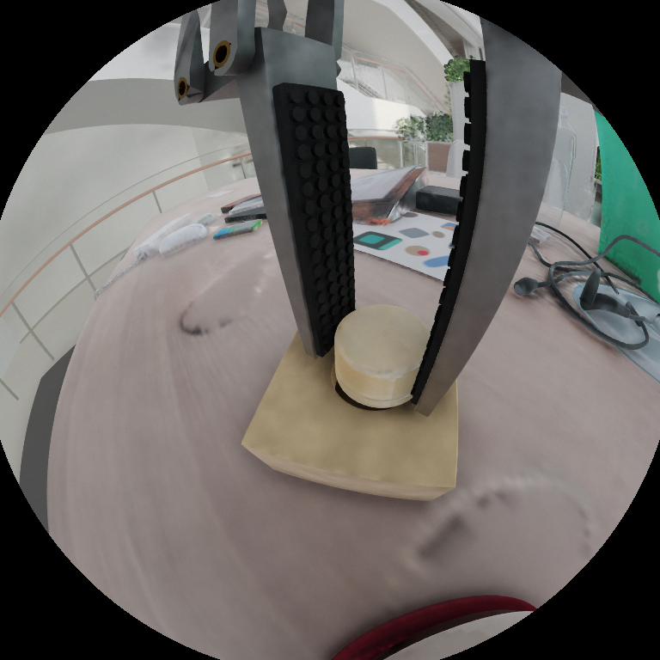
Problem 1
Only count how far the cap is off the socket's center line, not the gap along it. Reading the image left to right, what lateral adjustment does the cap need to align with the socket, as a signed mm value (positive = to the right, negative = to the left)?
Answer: -1.5 mm

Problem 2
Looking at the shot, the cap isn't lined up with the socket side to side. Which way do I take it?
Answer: Left

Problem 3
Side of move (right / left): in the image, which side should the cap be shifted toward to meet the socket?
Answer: Left

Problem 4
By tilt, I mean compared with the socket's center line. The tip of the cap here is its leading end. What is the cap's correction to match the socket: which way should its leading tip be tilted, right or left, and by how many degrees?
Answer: Right, 4 degrees

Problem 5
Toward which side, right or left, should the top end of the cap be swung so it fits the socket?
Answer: left
